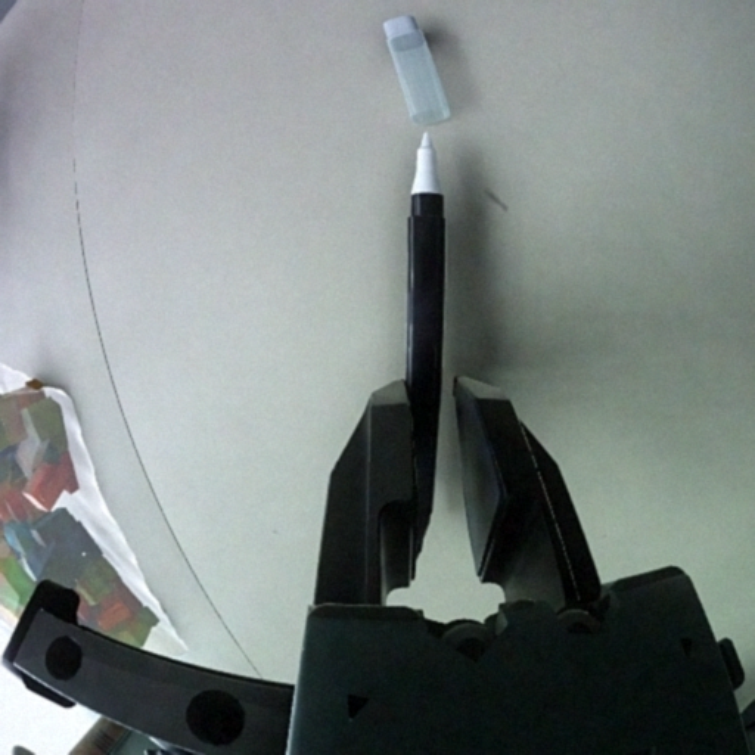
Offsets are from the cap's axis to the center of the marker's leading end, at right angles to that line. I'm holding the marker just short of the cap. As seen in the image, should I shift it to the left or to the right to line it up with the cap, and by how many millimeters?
To the right, 2.3 mm

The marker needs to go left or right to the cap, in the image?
Right

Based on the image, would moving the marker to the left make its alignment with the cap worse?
Yes

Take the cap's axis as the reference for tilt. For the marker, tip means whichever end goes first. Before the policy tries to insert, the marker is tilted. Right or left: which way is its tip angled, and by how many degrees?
Right, 13.6 degrees

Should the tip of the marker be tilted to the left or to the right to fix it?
The tip should be tilted to the left.

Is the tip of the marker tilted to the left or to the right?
The tip is tilted to the right.

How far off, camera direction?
4.5 mm too close to the camera.
